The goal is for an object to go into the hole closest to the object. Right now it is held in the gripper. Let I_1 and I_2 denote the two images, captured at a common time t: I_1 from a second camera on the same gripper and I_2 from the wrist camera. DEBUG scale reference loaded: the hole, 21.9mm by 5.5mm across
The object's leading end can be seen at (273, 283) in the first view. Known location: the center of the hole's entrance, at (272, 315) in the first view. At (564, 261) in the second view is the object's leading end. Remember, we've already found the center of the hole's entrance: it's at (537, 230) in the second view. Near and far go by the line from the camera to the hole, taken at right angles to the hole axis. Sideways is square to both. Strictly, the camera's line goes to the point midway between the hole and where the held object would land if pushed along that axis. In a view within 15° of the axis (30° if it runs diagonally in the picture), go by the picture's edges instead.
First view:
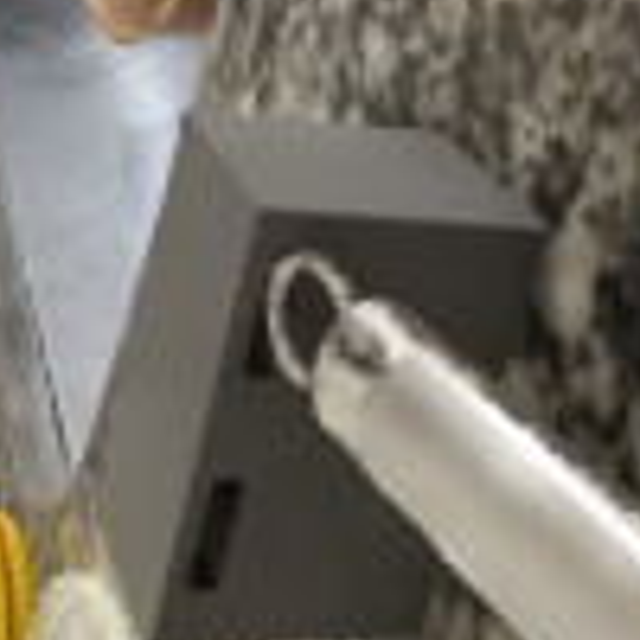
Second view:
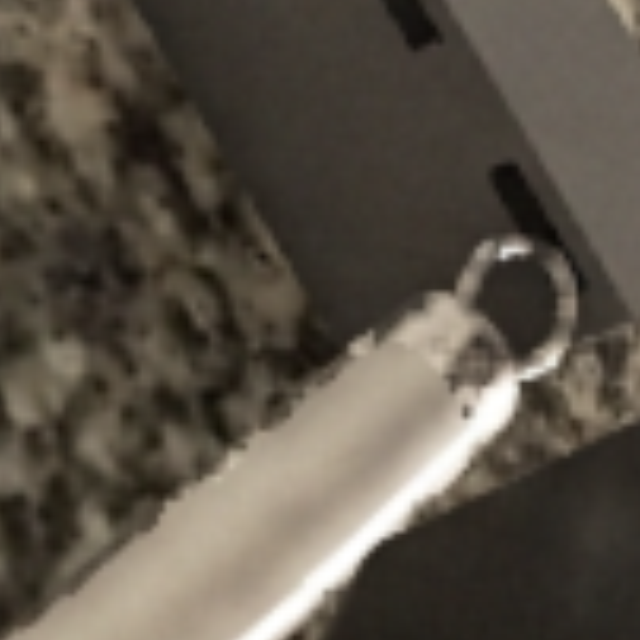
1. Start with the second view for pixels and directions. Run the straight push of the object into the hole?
Not yet. Swing the object's rear end 8 degrees closer to the camera, pivoting on its leading end. Move the object 6 mm up in the image. Then push it straight in.

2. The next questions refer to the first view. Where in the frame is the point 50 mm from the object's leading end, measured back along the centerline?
(465, 464)

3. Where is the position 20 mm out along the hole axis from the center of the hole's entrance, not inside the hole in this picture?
(319, 387)

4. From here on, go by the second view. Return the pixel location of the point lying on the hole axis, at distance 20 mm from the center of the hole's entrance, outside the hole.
(469, 290)

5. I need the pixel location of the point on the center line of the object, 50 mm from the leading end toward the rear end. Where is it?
(346, 462)

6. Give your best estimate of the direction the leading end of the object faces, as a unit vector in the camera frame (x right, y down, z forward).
[0.64, -0.37, 0.67]

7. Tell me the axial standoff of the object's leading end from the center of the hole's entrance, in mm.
0 mm

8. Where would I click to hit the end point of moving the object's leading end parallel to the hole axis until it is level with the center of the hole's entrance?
(564, 261)

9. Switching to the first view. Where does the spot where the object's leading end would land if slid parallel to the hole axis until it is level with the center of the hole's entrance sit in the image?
(272, 282)

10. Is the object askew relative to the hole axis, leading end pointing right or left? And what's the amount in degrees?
left, 8 degrees

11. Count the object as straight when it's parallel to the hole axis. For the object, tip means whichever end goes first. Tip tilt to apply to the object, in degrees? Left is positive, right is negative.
-8°
